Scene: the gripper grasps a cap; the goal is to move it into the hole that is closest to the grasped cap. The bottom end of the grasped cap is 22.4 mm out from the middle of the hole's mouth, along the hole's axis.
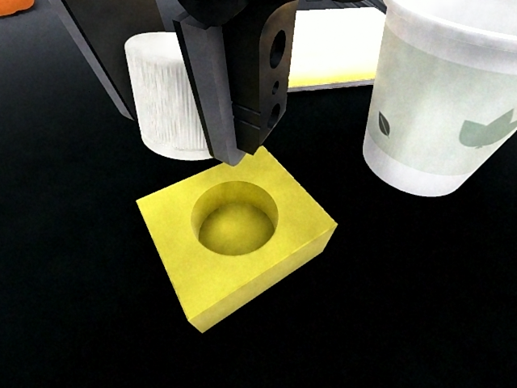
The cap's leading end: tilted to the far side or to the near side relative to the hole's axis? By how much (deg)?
9° to the near side
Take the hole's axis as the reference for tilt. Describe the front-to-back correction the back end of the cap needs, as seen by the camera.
Leaning toward the camera
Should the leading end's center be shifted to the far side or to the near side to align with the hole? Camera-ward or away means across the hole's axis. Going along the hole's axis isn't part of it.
Near side
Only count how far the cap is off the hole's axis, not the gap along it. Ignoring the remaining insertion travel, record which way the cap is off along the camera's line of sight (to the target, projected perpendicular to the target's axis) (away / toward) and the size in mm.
Away, 19.0 mm
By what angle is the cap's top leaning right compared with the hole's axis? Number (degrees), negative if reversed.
10
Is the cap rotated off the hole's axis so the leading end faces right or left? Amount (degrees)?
10° left
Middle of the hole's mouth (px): (235, 214)
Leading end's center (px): (190, 134)
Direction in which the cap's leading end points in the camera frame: [-0.15, 0.73, 0.66]
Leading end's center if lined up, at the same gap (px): (230, 172)
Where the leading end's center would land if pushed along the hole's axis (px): (202, 179)
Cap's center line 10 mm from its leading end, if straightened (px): (184, 107)
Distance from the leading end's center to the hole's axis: 21.3 mm
